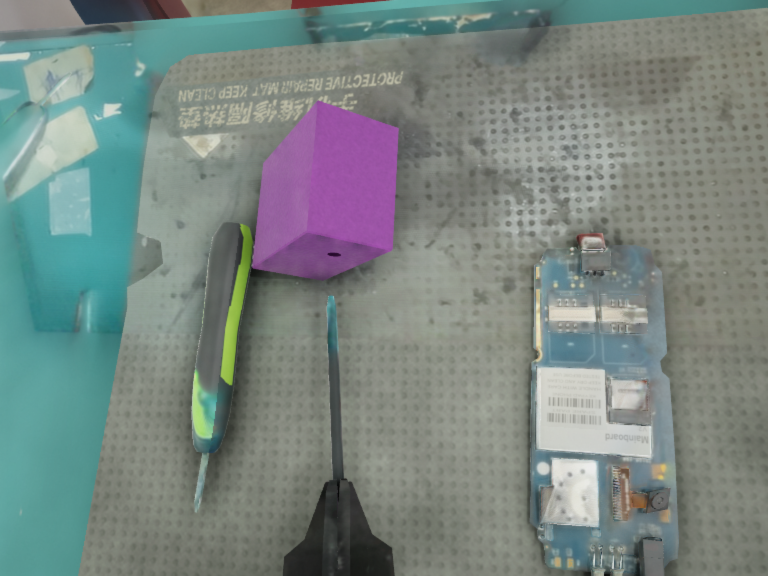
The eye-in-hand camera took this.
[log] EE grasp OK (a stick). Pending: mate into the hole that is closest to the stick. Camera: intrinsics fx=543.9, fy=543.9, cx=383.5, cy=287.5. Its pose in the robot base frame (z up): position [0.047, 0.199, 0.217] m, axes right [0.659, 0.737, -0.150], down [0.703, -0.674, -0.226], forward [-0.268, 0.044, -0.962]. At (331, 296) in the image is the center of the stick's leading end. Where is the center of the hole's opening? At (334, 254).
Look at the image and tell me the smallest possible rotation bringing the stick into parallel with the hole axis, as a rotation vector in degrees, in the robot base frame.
[3, 3, -8]
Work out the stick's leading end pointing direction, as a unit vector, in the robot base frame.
[-0.79, 0.60, -0.08]
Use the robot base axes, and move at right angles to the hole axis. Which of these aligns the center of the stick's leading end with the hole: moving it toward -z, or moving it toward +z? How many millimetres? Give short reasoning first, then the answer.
Move to the right ≈ 0.1 mm, along [0.68, 0.69, -0.26]
Move away from the viewer ≈ -8.3 mm, along [-0.18, -0.18, -0.97]
z: 0.1 × -0.26 + -8.3 × -0.97 = 8.0 mm
Answer: +z, 8.0 mm
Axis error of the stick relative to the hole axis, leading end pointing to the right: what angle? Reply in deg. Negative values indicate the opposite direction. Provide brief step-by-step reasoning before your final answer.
Leading end at (331, 296)
50 mm back along its center line: (336, 441)
If it were straight, that would be at (320, 441)
The difference has a component of 16.1 px to the right
At about 3.02 px/mm, that's 16.1 / 3.02 = 5.3 mm
Its back end leans asin(5.3 / 50) = 6° that way, so its leading end points to the left
Answer: -6
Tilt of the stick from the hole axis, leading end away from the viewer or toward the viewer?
Away
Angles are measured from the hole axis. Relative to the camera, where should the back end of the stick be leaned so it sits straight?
Away from the camera
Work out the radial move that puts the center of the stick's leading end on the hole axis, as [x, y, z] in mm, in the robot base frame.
[1.6, 1.6, 8.0]
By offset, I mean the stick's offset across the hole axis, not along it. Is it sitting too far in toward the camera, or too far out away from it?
Too far out away from it
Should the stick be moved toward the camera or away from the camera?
toward the camera
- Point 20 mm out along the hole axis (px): (330, 311)
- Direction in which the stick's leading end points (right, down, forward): [-0.07, -0.95, 0.32]
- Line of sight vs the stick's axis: 72 degrees
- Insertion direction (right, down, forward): [0.05, -0.97, 0.22]
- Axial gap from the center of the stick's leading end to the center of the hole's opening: 13.1 mm
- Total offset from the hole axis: 8.3 mm
